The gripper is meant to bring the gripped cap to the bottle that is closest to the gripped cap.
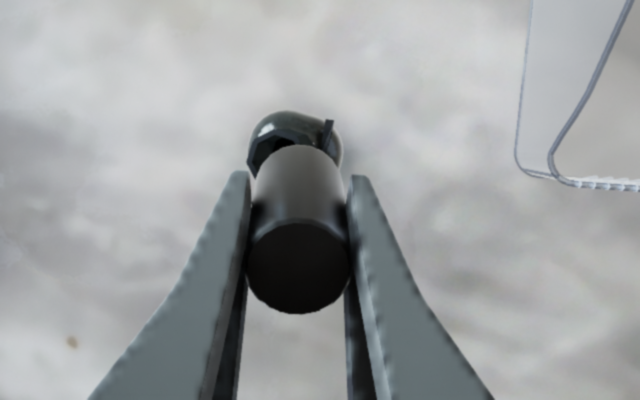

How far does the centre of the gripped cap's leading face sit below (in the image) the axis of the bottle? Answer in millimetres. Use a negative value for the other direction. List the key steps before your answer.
Leading end at (299, 186), bottle at (276, 160)
Gap along the axis ≈ 12.9 mm
Pushed straight on, it lands at (303, 181)
Its miss has a component of 21.6 px down in the image
Scale that way ≈ 3.86 px/mm
Offset = 21.6 / 3.86 = 5.6 mm
=> 5.6
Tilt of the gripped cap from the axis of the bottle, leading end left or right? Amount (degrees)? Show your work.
Leading end at (299, 186)
30 mm back along its center line: (298, 236)
If it were straight, that would be at (285, 200)
The difference has a component of 12.2 px right
At about 5.27 px/mm, that's 12.2 / 5.27 = 2.3 mm
Its tail end leans asin(2.3 / 30) = 4° that way, so its leading end points left
=> left, 4°
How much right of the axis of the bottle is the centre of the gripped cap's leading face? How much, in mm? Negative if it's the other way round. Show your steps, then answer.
Leading end at (299, 186), bottle at (276, 160)
Gap along the axis ≈ 12.9 mm
Pushed straight on, it lands at (303, 181)
Its miss has a component of 26.3 px right
Scale that way ≈ 3.84 px/mm
Offset = 26.3 / 3.84 = 6.8 mm
=> 6.8
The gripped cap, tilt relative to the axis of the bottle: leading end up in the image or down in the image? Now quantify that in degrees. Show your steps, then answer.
Leading end at (299, 186)
30 mm back along its center line: (298, 236)
If it were straight, that would be at (285, 200)
The difference has a component of 37.2 px down in the image
At about 5.24 px/mm, that's 37.2 / 5.24 = 7.1 mm
Its tail end leans asin(7.1 / 30) = 14° that way, so its leading end points up in the image
=> up, 14°
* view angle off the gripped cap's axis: 19°
